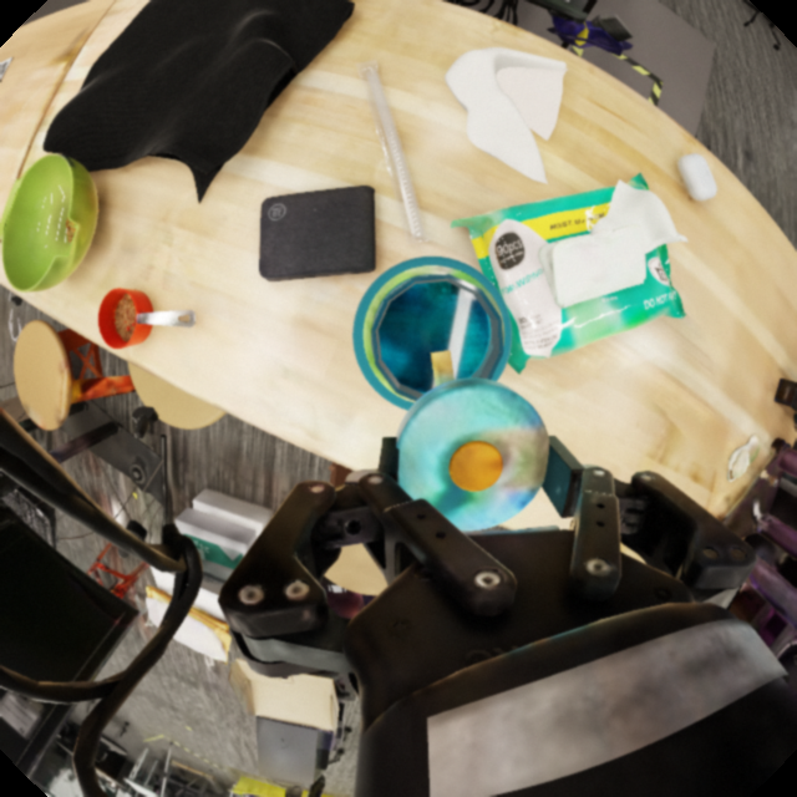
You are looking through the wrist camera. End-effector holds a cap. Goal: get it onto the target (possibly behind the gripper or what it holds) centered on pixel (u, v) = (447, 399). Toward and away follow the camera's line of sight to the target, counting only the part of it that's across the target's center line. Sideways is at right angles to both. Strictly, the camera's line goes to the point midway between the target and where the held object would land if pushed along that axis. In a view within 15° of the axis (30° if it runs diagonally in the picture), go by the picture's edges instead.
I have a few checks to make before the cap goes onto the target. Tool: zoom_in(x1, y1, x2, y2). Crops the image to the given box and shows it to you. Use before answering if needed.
zoom_in(280, 290, 580, 590)
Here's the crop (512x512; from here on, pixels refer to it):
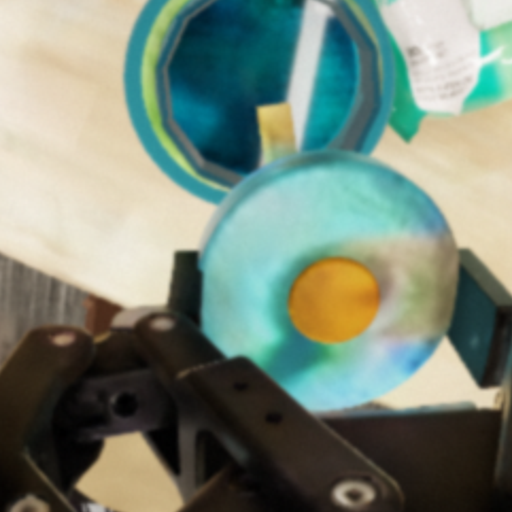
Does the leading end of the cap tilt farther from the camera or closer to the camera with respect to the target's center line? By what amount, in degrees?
1 deg farther
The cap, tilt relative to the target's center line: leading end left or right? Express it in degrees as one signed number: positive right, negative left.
-1
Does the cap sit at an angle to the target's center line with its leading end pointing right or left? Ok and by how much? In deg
1 deg left
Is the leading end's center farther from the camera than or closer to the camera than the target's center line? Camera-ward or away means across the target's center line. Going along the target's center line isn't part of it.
farther
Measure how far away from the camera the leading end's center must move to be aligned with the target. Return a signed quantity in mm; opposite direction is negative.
-25
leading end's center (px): [322, 274]
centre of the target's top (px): [285, 186]
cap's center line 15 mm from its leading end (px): [332, 295]
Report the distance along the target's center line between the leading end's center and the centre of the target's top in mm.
Unclear when looking along the axis: about 0 to 9 mm. A look from the side would settle it.
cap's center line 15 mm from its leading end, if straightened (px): [331, 296]
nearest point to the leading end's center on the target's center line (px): [288, 192]
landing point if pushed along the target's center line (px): [318, 266]
